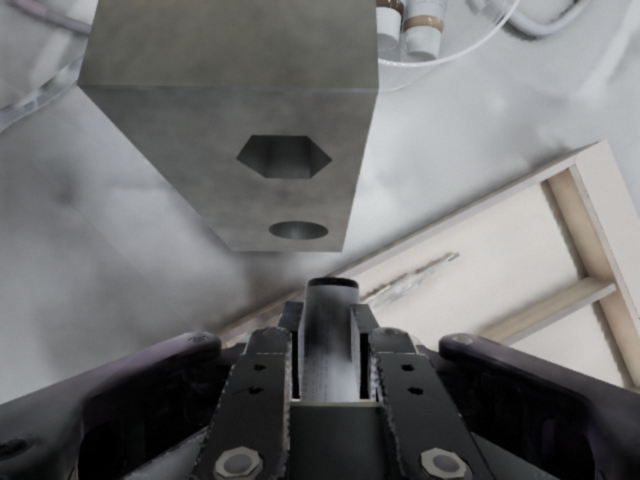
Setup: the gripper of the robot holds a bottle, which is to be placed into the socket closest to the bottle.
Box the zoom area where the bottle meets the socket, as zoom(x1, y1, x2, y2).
zoom(250, 140, 540, 430)
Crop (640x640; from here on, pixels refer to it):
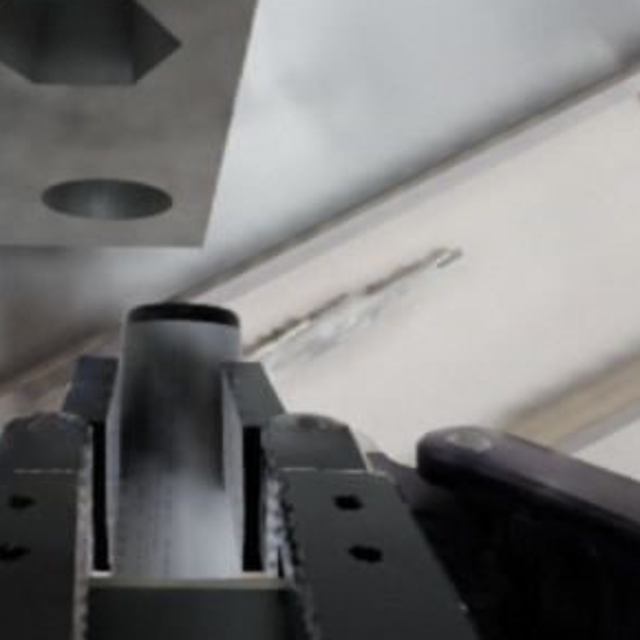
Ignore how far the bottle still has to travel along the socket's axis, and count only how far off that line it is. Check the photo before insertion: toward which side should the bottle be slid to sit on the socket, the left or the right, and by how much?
The left, 16.4 mm
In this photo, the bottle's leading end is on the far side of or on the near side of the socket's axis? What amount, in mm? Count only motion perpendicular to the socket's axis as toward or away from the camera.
near side, 9.2 mm
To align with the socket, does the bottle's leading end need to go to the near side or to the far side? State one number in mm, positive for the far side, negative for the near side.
9.2
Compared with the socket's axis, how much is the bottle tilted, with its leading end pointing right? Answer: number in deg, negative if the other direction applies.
1
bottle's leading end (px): (182, 311)
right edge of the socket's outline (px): (173, 202)
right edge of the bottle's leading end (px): (240, 313)
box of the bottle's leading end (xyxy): [124, 300, 240, 320]
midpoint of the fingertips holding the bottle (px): (171, 413)
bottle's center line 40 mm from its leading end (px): (176, 524)
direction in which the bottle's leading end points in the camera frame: [0.04, -0.96, 0.28]
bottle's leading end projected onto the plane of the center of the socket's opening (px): (183, 189)
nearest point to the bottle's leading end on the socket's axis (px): (102, 317)
